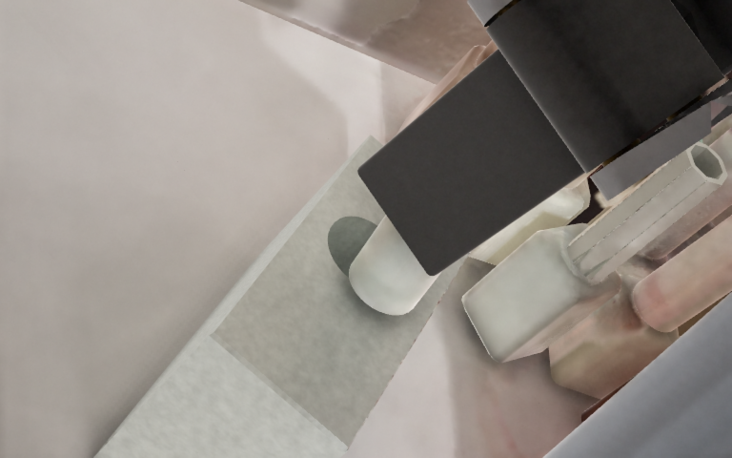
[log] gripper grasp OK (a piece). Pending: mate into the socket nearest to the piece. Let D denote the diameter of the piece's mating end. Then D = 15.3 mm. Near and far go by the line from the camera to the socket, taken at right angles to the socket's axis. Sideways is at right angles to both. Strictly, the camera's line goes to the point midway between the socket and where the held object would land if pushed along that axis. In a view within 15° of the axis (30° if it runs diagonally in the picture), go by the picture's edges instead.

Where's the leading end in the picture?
[379, 289]
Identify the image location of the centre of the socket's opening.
[364, 252]
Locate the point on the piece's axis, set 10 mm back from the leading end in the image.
[402, 258]
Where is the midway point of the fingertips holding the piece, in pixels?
[461, 179]
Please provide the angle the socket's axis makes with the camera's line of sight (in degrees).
48°
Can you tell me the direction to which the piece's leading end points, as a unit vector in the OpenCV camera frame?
[-0.44, 0.62, 0.65]
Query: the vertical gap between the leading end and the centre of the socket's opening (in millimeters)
1.0 mm
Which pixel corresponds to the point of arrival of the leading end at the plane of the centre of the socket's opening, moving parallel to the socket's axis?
[376, 292]
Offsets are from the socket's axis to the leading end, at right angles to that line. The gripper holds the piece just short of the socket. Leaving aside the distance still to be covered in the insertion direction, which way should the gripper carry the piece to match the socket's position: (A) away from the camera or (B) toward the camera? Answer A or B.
A
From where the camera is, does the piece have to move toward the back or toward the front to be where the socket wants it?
back
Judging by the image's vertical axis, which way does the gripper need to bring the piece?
Up
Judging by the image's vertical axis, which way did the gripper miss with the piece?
Down
